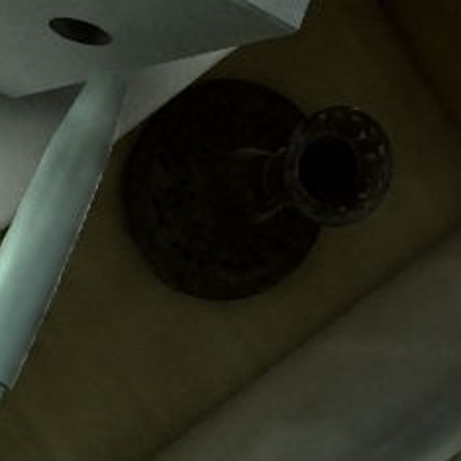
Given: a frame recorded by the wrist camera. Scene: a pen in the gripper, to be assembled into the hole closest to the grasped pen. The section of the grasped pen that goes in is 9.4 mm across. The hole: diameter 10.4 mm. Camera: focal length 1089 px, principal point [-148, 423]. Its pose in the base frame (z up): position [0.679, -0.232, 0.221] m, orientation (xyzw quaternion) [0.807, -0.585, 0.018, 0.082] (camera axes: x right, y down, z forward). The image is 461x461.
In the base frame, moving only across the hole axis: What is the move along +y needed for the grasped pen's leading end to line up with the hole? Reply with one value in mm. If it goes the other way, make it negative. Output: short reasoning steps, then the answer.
Move right ≈ -6.9 mm, along [0.00, -0.97, 0.25]
Move farther from the camera ≈ 2.6 mm, along [0.00, -0.25, -0.97]
y: -6.9 × -0.97 + 2.6 × -0.25 = 6.0 mm
Final answer: +6.0

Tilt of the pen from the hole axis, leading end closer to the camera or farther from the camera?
Farther

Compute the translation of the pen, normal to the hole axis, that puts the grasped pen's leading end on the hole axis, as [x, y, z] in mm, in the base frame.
[0.0, 6.0, -4.2]

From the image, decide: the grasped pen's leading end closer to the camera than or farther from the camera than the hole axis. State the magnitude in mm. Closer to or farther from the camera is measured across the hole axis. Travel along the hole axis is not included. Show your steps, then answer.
Leading end at [110, 80], hole at [79, 32]
Gap along the axis ≈ 6.6 mm
Pushed straight in, it lands at [124, 39]
Its miss has a component of 5.7 px closer to the camera
Scale that way ≈ 2.2 px/mm
Offset = 5.7 / 2.2 = 2.6 mm
Final answer: Closer, 2.6 mm

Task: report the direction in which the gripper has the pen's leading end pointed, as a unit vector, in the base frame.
[0.98, -0.12, -0.13]

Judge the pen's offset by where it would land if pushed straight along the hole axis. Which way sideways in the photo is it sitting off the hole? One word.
right

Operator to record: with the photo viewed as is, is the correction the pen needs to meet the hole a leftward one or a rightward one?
Leftward

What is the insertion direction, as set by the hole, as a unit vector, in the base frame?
[1.00, 0.00, 0.00]

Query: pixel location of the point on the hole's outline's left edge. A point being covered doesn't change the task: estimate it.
[48, 22]

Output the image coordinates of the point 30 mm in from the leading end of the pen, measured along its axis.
[33, 254]

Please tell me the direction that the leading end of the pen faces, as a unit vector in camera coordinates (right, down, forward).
[0.41, -0.91, 0.08]

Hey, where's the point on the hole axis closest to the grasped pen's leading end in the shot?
[66, 72]
